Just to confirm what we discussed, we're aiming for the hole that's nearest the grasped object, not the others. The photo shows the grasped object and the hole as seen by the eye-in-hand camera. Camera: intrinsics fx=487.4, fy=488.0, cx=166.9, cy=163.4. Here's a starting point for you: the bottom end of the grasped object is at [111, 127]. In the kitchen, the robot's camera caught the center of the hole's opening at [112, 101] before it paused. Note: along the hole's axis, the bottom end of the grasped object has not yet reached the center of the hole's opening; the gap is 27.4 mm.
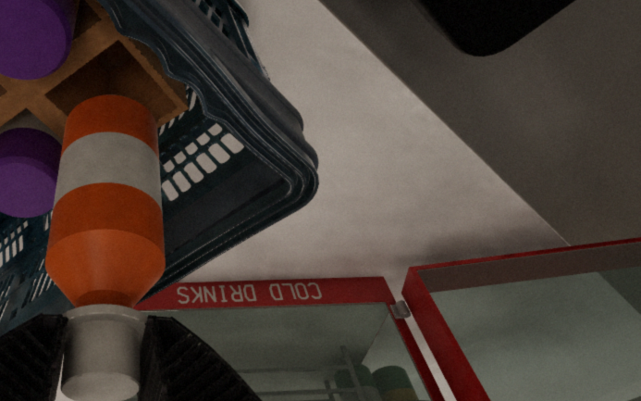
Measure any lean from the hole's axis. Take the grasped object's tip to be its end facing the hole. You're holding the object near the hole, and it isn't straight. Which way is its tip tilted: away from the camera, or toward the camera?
toward
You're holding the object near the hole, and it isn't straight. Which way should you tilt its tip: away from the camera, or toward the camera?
away
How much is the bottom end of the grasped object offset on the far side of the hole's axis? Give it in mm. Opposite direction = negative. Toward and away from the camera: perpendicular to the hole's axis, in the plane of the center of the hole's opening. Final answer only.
-3.4
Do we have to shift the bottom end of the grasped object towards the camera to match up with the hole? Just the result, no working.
No
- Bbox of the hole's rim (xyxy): [43, 38, 178, 153]
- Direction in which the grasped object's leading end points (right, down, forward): [-0.05, -0.70, 0.71]
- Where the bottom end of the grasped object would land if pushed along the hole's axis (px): [113, 95]
